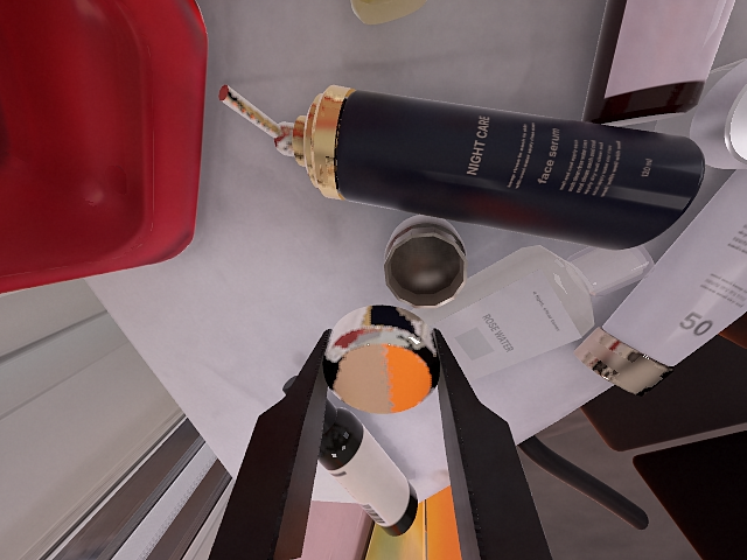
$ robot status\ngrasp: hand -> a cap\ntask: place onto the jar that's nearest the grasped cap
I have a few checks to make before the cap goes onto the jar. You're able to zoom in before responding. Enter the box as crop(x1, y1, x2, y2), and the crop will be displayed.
crop(280, 200, 510, 430)
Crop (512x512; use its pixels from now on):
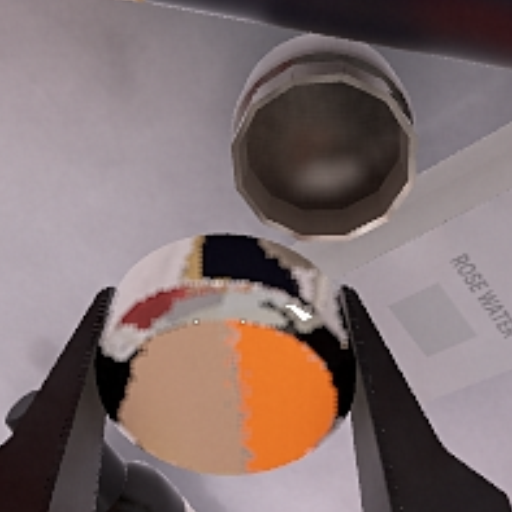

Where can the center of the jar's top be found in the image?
[322, 163]

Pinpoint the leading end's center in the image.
[225, 331]

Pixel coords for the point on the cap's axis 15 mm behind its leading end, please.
[223, 404]

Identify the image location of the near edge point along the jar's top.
[334, 73]

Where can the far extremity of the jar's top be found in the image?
[311, 242]

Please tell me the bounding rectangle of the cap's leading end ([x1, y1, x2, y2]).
[109, 234, 345, 410]

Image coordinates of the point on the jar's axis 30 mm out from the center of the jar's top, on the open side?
[326, 240]

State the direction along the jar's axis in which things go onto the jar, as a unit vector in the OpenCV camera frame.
[0.17, -0.40, 0.90]

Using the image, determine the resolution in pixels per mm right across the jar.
5.2

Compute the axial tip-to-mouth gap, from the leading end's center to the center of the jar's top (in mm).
26.9 mm

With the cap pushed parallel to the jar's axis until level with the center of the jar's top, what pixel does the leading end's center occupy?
[243, 249]

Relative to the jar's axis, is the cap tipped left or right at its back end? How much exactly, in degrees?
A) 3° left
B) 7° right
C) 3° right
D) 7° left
B

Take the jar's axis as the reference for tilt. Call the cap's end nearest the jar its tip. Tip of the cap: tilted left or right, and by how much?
Left by 7°

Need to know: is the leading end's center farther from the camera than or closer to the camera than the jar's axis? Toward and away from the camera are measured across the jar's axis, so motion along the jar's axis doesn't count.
Farther

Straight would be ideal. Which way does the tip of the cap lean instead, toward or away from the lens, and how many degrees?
Toward the lens, 4°

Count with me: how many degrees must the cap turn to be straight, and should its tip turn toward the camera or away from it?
4 degrees, away from the camera.
